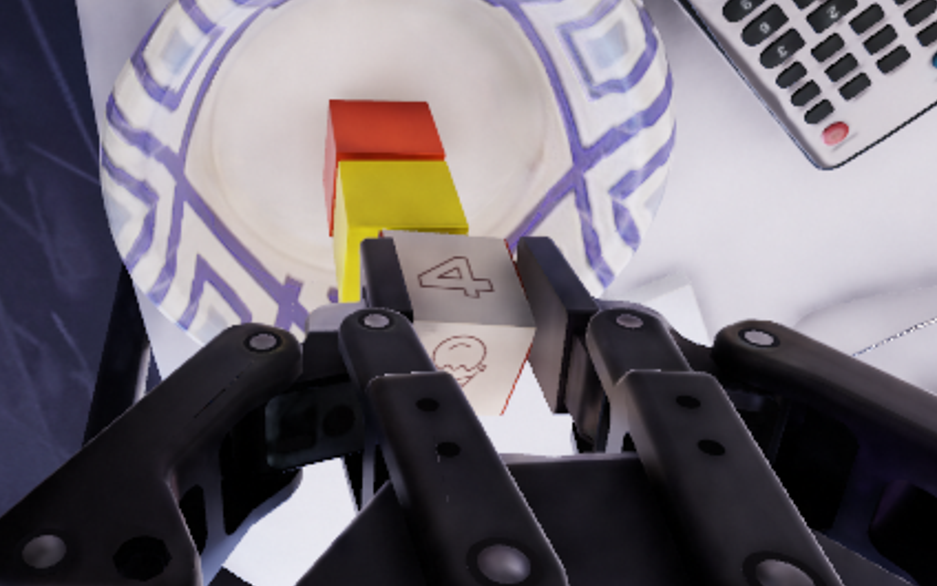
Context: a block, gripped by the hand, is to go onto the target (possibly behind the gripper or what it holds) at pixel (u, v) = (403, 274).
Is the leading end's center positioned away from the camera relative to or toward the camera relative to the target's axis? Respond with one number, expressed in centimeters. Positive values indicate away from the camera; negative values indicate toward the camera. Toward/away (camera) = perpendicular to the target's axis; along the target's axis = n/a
-0.35
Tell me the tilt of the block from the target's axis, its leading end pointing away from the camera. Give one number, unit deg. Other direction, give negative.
+1
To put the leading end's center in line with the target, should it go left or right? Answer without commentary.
Left
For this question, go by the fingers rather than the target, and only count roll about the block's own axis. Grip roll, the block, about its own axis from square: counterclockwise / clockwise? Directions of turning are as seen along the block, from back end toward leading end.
Clockwise
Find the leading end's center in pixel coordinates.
[429, 279]
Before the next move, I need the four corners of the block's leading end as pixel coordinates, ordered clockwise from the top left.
[378, 228], [506, 237], [475, 325], [358, 318]
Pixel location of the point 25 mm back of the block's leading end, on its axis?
[448, 357]
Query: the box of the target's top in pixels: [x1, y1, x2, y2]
[341, 226, 470, 317]
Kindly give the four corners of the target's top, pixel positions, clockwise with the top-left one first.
[347, 228], [470, 226], [453, 315], [341, 317]
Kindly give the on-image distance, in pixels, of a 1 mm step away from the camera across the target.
3.0
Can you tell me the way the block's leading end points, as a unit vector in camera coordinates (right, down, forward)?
[-0.04, -0.63, 0.78]
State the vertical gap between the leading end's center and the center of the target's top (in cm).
0.76 cm
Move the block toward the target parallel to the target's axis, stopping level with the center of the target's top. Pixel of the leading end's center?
[424, 258]
